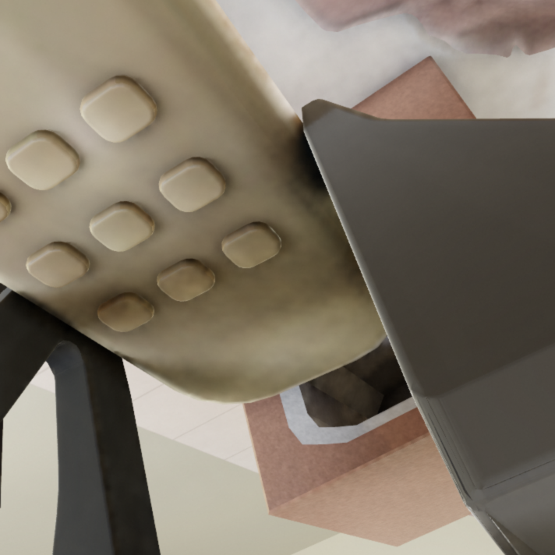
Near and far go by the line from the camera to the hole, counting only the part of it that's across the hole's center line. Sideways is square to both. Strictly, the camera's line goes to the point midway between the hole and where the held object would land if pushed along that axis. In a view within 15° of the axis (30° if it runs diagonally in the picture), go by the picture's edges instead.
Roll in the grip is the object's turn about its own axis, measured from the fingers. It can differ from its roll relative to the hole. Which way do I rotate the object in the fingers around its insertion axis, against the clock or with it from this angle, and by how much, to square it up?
Against the clock, 6°
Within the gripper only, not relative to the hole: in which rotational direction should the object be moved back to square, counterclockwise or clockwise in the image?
Counterclockwise
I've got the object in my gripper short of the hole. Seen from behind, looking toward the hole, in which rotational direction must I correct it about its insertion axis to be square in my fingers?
Counter-clockwise
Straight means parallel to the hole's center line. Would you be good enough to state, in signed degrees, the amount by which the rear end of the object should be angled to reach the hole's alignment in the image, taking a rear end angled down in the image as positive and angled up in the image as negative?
+5°
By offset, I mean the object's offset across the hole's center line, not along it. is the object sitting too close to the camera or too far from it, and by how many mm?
too far from the camera, 6.1 mm
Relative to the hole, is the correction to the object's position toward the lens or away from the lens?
Toward the lens
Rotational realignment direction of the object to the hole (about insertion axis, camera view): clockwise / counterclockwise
counterclockwise
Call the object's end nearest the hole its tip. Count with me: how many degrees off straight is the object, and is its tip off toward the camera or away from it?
7 degrees, toward the camera.
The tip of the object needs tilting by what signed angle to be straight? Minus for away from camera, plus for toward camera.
-7°
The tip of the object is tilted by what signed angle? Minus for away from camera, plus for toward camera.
+7°
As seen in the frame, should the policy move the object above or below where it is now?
Above
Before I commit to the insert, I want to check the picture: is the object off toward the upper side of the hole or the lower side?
It's off toward the lower side in the picture.
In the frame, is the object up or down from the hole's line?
It's down from the line in the frame.
